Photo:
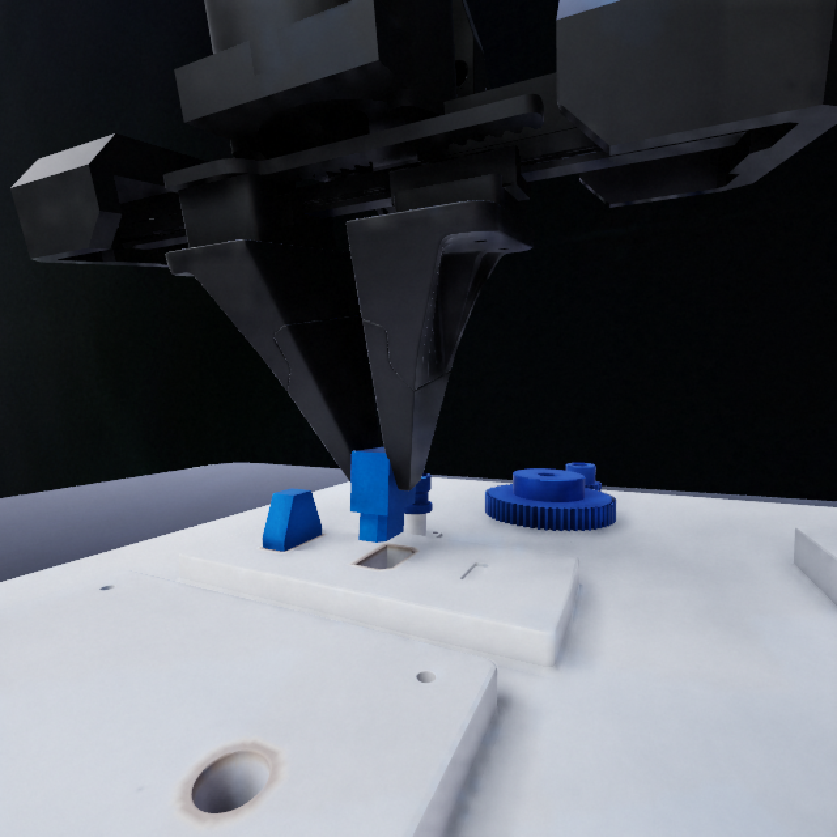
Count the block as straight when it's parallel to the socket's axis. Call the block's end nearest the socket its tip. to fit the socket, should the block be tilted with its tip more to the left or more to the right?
right
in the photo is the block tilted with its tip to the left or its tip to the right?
left
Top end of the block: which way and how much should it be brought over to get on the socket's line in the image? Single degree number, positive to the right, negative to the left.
-1.8°
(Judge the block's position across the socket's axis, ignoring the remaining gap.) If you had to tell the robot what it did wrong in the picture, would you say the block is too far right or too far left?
I'd say it's too far left.
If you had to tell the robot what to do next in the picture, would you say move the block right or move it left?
I'd say move it right.
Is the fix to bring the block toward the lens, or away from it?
Away from the lens, 2.6 mm.
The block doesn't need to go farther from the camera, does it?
Yes, it does.
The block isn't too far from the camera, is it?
No, it isn't.
